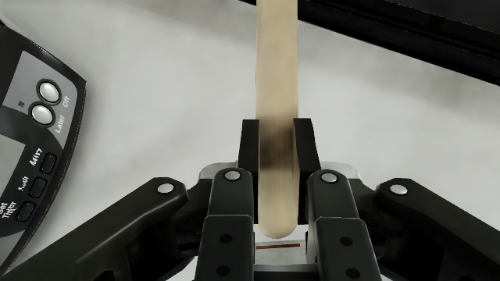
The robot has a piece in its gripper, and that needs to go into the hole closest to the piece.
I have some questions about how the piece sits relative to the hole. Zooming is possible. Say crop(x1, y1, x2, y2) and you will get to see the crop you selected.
crop(170, 71, 380, 281)
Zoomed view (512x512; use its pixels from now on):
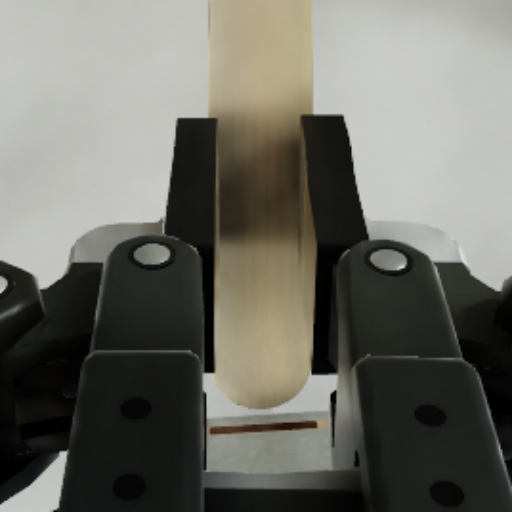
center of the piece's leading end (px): (260, 407)
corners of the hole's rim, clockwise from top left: (209, 427), (316, 420), (318, 428), (209, 435)
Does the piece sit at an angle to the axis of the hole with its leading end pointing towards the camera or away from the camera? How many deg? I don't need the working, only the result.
away, 1°
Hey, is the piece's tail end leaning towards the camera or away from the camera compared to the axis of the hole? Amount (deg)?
towards, 1°
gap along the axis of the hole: 1.1 mm
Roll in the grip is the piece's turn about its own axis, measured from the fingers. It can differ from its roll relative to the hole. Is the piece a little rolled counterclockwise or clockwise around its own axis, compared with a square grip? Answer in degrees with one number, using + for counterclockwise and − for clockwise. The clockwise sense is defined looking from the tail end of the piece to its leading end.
+2
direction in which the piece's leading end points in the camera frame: [0.01, 0.97, 0.26]
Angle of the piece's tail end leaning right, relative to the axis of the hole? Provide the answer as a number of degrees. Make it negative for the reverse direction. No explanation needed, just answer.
+4
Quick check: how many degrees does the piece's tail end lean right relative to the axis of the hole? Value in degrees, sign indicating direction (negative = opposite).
+4
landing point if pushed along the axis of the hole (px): (260, 413)
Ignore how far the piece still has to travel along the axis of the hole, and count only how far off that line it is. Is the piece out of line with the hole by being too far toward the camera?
No
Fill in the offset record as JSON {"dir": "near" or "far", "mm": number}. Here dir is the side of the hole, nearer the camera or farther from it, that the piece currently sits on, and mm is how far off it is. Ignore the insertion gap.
{"dir": "far", "mm": 5.2}
